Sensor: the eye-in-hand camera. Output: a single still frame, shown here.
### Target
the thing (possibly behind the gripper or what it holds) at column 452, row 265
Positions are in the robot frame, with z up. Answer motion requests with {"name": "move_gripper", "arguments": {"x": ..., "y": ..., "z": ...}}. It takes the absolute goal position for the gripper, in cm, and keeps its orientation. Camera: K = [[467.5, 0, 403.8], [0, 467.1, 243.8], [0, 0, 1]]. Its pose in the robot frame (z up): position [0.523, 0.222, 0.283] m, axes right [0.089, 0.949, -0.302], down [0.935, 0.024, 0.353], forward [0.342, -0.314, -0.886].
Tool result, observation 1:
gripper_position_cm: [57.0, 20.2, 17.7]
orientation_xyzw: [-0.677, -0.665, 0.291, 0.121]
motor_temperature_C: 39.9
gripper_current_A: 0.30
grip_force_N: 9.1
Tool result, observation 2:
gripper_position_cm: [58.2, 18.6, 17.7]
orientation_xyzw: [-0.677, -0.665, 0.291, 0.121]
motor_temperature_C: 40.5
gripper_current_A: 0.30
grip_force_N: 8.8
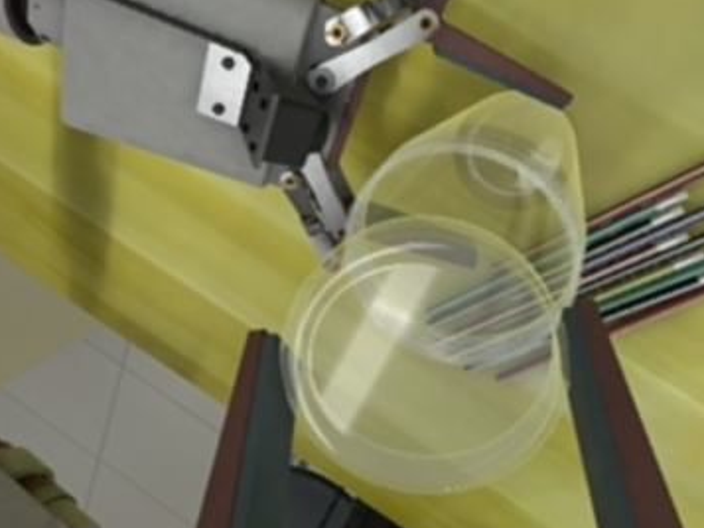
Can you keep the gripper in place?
{"name": "move_gripper", "arguments": {"x": 58.2, "y": 18.6, "z": 17.7}}

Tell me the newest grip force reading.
8.8 N
